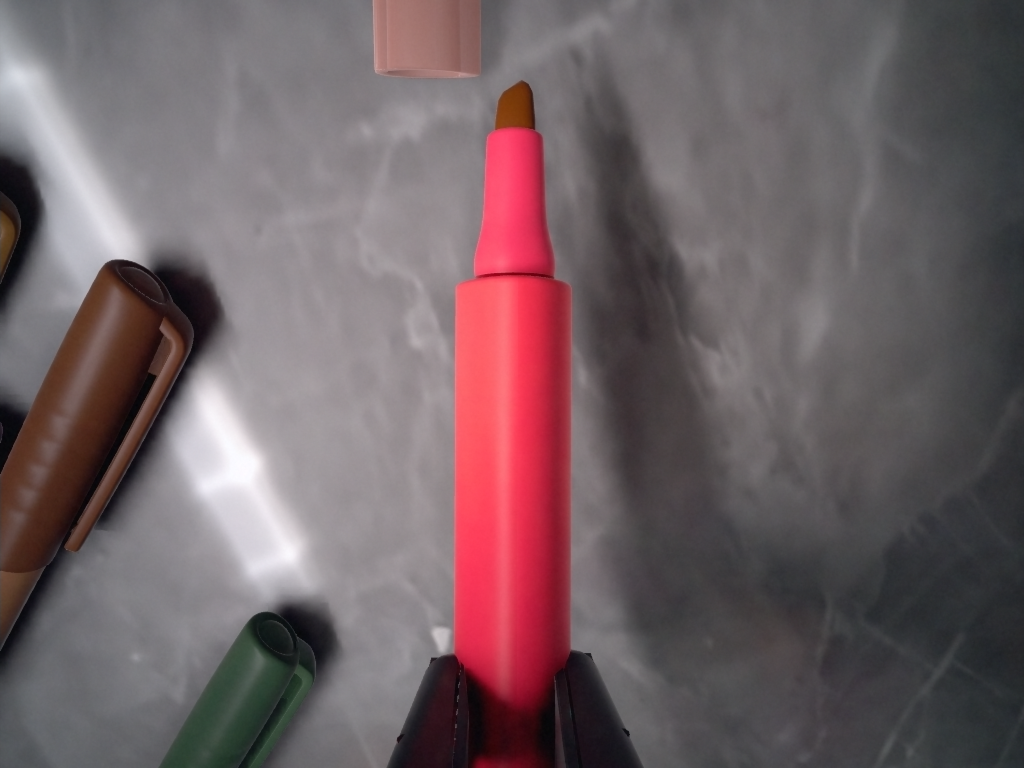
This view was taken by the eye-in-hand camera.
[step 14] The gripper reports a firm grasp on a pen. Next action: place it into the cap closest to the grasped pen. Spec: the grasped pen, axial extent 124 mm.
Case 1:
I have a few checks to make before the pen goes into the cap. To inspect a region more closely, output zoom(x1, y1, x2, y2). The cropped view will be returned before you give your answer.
zoom(310, 0, 770, 460)
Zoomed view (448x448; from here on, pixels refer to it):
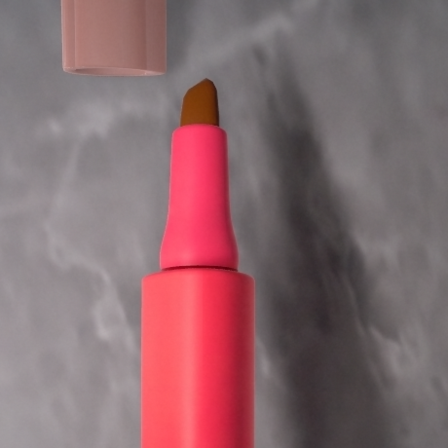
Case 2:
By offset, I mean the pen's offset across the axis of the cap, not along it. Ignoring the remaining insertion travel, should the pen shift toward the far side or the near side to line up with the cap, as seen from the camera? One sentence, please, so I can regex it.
It should shift toward the far side.
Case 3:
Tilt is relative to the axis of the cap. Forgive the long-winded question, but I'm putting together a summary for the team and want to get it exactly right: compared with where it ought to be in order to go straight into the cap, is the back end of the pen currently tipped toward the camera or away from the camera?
Toward
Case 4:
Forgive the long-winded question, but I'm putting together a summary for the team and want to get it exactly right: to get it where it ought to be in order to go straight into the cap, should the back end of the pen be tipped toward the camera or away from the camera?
Away
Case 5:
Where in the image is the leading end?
(203, 78)
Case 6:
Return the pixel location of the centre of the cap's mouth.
(111, 71)
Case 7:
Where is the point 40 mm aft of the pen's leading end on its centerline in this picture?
(202, 378)
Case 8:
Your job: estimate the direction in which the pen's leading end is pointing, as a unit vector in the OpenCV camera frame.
[0.00, -1.00, -0.01]
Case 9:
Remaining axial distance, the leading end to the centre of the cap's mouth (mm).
1.7 mm
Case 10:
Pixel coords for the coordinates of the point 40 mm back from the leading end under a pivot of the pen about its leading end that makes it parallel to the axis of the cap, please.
(197, 364)
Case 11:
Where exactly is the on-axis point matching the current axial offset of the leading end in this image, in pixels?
(111, 84)
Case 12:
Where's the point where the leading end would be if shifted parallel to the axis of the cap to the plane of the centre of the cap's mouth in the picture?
(203, 64)
